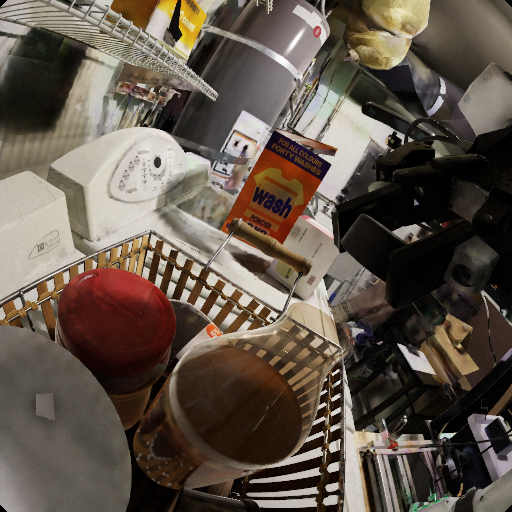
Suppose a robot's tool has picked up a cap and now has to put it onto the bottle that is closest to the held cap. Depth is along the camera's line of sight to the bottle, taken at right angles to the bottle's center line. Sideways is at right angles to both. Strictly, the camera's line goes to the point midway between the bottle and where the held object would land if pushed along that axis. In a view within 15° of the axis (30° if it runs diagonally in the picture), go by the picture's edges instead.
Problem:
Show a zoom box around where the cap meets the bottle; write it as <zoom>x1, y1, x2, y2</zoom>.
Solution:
<zoom>220, 190, 440, 410</zoom>
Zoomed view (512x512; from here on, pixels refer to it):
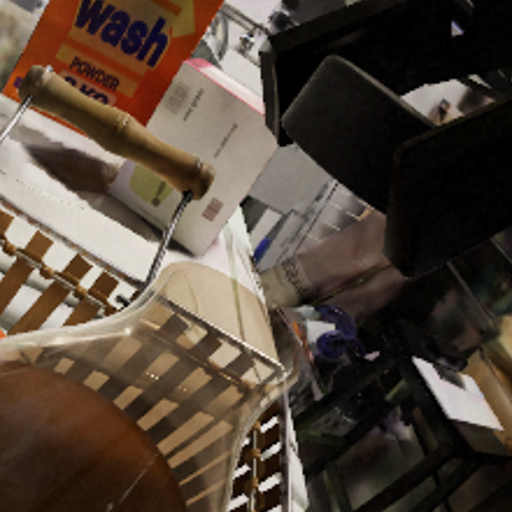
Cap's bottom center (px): [353, 171]
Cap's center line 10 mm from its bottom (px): [388, 122]
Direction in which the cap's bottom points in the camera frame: [-0.45, 0.79, 0.40]
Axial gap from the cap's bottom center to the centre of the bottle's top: 25.1 mm
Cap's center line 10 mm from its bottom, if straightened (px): [389, 122]
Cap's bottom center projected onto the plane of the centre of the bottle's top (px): [265, 281]

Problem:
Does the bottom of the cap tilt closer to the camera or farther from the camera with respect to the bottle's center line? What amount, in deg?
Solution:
Farther, 1 degree

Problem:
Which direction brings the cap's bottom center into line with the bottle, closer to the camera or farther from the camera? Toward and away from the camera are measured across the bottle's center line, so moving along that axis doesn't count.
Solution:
Closer

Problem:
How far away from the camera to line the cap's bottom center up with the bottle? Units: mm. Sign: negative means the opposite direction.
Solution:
-20.2
